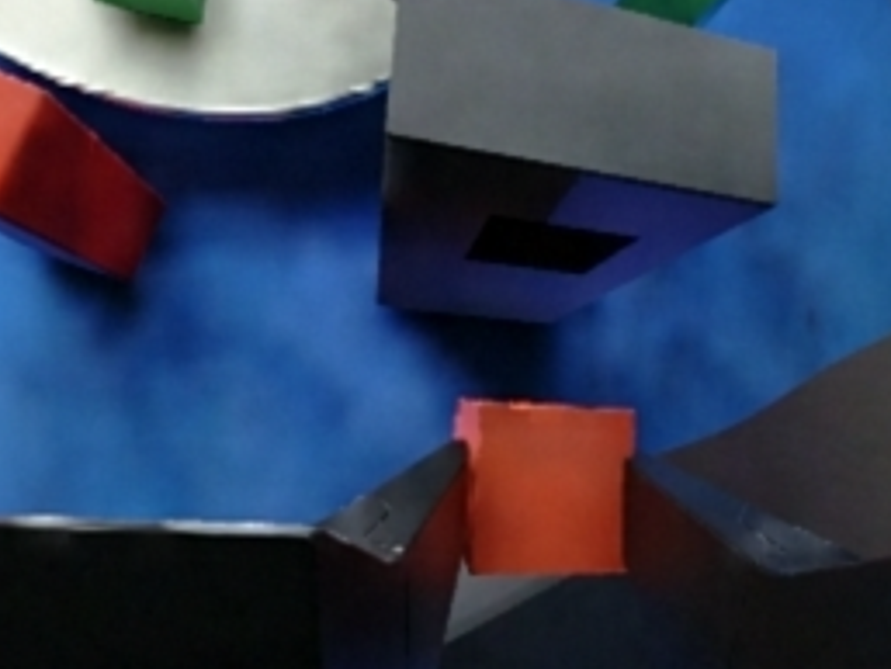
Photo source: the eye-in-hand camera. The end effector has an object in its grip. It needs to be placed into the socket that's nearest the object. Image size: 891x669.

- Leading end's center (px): [538, 404]
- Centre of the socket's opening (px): [544, 249]
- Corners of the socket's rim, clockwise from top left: [490, 214], [641, 237], [583, 275], [463, 259]
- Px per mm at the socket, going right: 4.6
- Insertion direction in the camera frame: [0.05, -0.99, 0.11]
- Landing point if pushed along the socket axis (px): [545, 249]
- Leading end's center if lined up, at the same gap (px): [537, 404]
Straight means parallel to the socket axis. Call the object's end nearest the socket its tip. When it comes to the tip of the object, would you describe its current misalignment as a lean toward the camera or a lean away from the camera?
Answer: Toward
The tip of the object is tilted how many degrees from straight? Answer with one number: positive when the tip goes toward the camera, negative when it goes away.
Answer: +3.1°
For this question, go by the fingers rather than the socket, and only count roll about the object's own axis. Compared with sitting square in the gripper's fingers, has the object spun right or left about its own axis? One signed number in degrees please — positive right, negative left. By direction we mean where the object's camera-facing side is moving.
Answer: 12.2
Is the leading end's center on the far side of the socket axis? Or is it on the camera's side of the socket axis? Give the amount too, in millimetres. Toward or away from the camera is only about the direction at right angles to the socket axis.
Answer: Can't tell exactly from this view: probably between 4.0 mm to the camera's side and 6.0 mm to the far side. I'd look again from closer, or from another side.
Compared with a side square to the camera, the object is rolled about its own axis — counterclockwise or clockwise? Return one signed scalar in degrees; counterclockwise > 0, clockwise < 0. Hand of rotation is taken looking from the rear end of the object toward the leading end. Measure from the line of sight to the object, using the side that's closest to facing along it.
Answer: -17.2
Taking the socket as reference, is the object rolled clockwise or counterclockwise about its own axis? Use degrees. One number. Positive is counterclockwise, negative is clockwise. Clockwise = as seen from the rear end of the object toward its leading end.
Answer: 1.2
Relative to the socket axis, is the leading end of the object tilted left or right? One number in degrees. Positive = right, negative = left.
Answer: 0.6
